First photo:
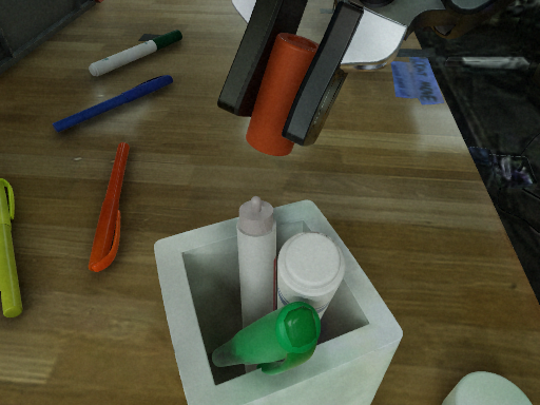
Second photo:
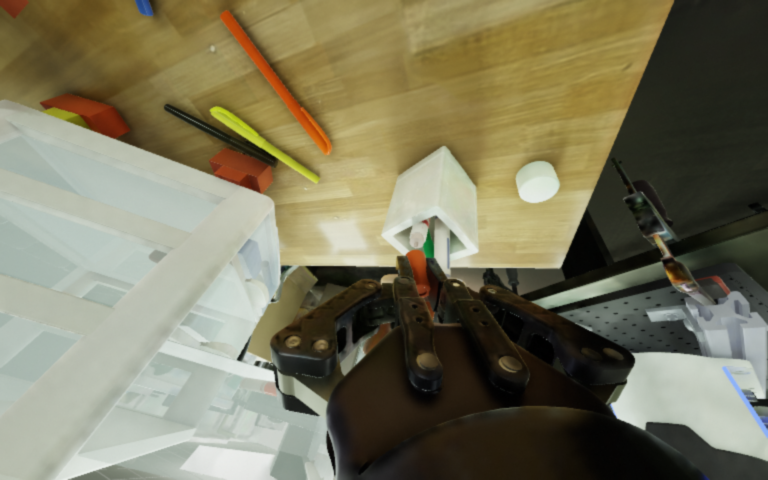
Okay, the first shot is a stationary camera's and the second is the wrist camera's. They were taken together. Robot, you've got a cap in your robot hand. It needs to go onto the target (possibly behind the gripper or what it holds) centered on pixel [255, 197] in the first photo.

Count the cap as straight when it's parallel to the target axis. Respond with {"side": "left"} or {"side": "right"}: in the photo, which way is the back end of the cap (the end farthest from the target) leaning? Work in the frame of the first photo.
{"side": "right"}
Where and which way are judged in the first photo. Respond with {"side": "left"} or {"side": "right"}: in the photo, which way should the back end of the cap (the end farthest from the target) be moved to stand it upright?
{"side": "left"}
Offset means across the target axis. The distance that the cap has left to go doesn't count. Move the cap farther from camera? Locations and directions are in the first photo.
No
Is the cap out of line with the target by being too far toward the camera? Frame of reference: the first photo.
No
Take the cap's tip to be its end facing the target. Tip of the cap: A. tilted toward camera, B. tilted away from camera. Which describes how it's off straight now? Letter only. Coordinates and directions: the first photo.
A
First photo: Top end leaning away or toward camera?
away
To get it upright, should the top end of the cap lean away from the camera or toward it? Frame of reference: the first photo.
toward
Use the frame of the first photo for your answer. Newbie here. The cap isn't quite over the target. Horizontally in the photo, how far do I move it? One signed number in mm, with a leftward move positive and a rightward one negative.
+4.6 mm
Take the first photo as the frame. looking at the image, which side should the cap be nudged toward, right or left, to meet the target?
left
